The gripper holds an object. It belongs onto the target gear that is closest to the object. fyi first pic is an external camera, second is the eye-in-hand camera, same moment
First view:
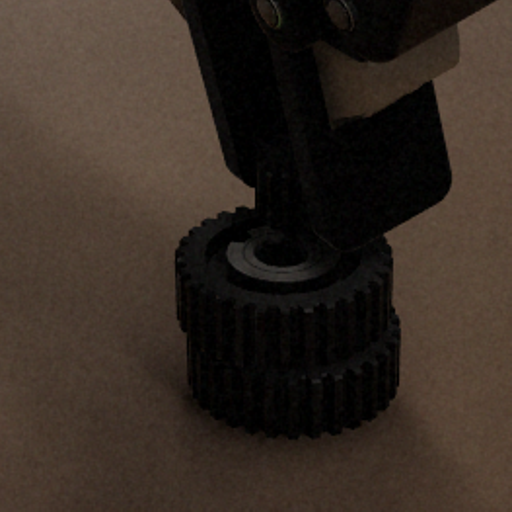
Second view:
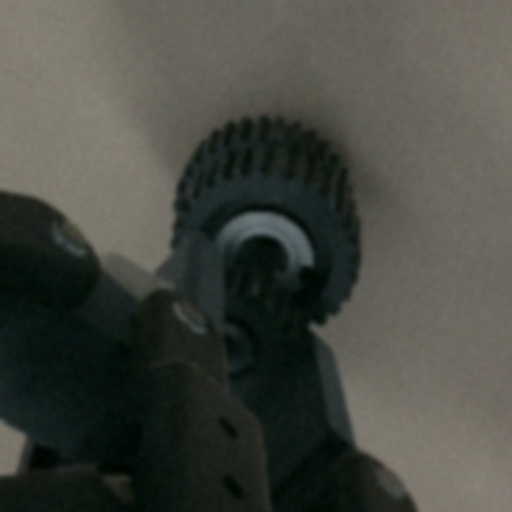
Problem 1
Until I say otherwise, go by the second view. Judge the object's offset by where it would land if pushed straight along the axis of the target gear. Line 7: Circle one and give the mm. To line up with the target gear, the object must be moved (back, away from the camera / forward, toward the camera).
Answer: Forward, toward the camera, 10.6 mm
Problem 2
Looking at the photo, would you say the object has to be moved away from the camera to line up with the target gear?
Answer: No
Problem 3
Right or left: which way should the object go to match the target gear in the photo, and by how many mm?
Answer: Right, 2.3 mm
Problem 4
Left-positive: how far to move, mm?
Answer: -2.3 mm
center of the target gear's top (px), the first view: [282, 252]
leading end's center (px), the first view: [328, 208]
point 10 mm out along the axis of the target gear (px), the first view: [282, 193]
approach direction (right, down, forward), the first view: [0.08, 0.87, 0.49]
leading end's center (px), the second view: [234, 315]
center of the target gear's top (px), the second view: [263, 257]
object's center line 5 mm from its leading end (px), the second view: [229, 331]
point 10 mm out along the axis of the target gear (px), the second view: [255, 287]
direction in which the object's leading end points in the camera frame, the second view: [0.18, -0.28, 0.94]
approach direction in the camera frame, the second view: [0.17, -0.28, 0.95]
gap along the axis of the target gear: 2.8 mm
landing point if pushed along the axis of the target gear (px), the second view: [236, 306]
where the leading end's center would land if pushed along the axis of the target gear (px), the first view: [328, 224]
